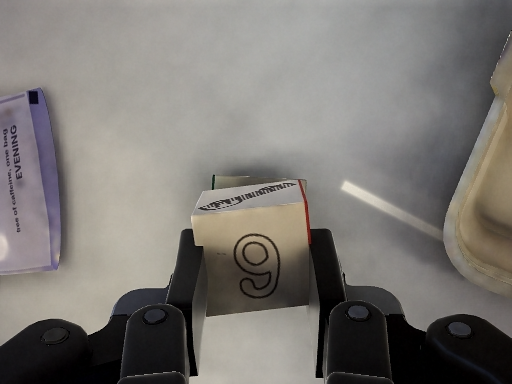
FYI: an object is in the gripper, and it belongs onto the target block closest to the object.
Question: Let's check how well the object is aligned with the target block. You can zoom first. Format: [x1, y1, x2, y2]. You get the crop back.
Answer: [170, 110, 370, 310]
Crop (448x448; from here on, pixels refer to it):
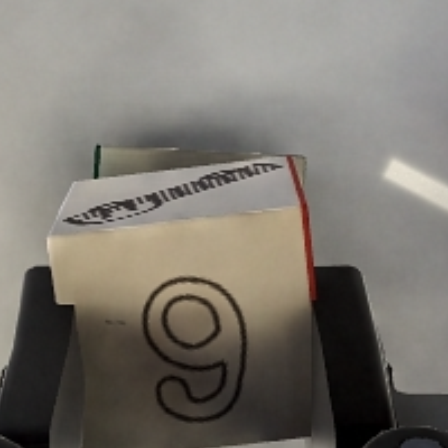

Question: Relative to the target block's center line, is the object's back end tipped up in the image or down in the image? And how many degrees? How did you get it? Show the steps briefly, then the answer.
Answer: Leading end at (193, 267)
20 mm back along its center line: (193, 311)
If it were straight, that would be at (189, 281)
The difference has a component of 31.0 px down in the image
At about 7.98 px/mm, that's 31.0 / 7.98 = 3.9 mm
Its back end leans asin(3.9 / 20) = 11° that way, so its leading end points up in the image
Answer: down, 11 degrees

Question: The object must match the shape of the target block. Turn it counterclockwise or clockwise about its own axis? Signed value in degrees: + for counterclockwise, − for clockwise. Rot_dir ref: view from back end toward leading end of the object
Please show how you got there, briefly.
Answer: Across its leading end, its midline runs from (84, 280) to (302, 254)
Matched to the target block, that would run from (83, 261) to (302, 273)
So it's rolled about 10° counterclockwise
Answer: -10

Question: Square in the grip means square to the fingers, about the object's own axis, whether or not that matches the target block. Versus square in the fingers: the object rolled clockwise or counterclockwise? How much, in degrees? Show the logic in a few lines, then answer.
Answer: Across its leading end, its midline runs from (84, 280) to (302, 254)
Square in the fingers, that would run from (83, 268) to (302, 267)
So it's rolled about 7° counterclockwise
Answer: counterclockwise, 7 degrees

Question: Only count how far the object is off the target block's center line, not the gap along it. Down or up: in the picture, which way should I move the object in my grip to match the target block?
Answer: up

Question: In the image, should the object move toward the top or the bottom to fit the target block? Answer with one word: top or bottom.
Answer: top
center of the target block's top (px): (194, 250)
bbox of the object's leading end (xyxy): [70, 154, 312, 376]
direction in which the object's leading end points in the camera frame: [0.00, -0.21, 0.98]

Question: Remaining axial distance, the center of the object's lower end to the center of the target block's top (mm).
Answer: Can't tell exactly when looking along the axis: roughly 0 to 12 mm. A side view would settle it.
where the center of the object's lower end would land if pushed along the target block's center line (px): (194, 262)
